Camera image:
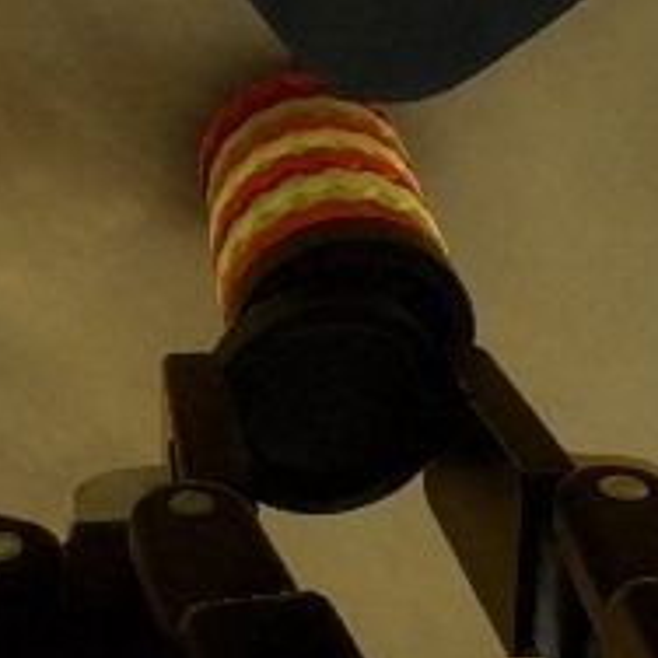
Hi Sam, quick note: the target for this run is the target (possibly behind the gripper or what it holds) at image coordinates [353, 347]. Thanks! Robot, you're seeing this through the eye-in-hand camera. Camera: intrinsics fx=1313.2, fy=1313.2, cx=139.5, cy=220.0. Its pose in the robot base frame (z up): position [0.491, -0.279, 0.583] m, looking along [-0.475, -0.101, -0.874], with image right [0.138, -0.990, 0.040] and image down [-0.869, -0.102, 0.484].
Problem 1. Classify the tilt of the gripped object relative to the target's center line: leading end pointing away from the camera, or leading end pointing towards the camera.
Away
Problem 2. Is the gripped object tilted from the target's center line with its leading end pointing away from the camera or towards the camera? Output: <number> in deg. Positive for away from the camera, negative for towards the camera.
3
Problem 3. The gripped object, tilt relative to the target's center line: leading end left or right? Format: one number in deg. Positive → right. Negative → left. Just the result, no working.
-2
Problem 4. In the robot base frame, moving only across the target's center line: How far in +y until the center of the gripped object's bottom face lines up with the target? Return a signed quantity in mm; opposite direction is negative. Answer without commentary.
-3.7
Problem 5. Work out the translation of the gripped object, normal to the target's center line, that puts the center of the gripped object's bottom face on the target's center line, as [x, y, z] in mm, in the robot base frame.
[5.4, -3.7, 0.0]
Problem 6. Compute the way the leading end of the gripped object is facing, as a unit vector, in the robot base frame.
[-0.07, 0.01, -1.00]
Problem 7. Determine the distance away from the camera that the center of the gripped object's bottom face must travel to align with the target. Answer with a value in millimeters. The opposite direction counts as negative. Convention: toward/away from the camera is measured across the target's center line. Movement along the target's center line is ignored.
-3.3
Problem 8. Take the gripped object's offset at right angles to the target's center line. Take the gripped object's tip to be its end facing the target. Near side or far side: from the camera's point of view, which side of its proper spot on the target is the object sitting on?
Far side
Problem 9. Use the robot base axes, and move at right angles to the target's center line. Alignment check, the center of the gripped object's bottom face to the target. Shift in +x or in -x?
+x
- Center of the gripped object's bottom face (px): (319, 388)
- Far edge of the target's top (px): (380, 441)
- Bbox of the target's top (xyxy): [231, 240, 477, 446]
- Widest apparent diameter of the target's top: 251 px
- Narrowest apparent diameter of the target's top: 201 px
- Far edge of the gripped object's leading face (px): (348, 480)
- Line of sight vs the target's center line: 36 degrees
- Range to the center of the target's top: 17.3 cm
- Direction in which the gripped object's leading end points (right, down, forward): [-0.06, -0.42, 0.90]
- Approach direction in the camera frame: [-0.04, -0.48, 0.87]
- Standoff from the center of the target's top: 2.2 mm
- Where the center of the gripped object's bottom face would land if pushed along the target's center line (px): (317, 378)
